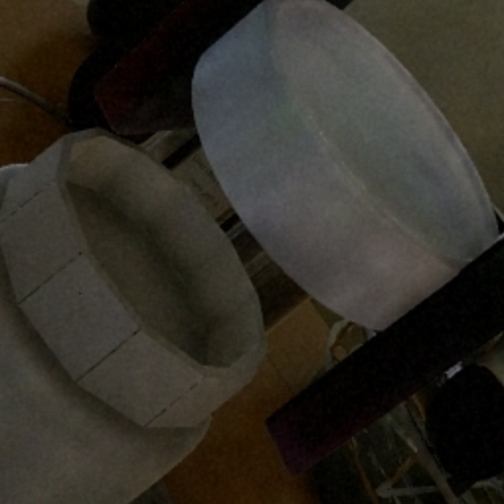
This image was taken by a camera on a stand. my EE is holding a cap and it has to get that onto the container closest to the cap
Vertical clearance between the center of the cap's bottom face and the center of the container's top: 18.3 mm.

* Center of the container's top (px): (170, 245)
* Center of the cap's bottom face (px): (319, 175)
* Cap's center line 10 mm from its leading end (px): (378, 127)
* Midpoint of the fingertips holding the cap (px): (221, 260)
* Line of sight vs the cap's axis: 65 degrees
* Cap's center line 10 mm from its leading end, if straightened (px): (381, 124)
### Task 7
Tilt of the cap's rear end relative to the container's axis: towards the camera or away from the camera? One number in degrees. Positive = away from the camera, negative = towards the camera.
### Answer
-13
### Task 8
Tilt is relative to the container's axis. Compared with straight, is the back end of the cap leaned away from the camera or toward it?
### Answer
Toward the camera
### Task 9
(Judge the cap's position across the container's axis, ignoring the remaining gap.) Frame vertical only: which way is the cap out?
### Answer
Toward the bottom
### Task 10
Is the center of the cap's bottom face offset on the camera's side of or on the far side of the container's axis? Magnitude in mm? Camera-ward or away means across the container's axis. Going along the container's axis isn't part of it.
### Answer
Far side, 4 mm
